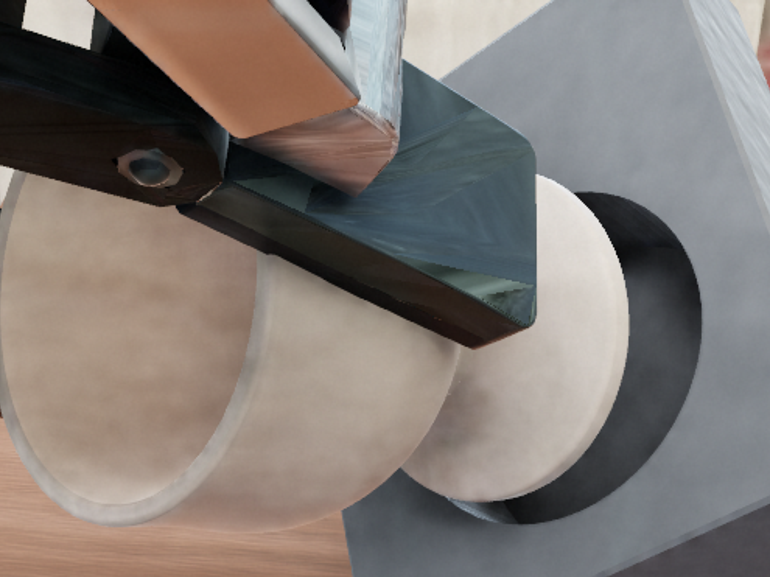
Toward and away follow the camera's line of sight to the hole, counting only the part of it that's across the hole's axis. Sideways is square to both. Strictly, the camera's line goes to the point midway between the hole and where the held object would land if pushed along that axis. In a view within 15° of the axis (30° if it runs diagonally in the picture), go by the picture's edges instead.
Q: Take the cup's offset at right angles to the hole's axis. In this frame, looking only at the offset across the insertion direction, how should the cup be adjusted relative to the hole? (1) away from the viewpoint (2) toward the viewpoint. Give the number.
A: 2
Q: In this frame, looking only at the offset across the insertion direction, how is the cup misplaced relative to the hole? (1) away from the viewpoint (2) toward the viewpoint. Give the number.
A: 1
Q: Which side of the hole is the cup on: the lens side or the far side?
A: the far side
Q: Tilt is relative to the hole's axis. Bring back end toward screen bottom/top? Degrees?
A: Toward screen top, 14°
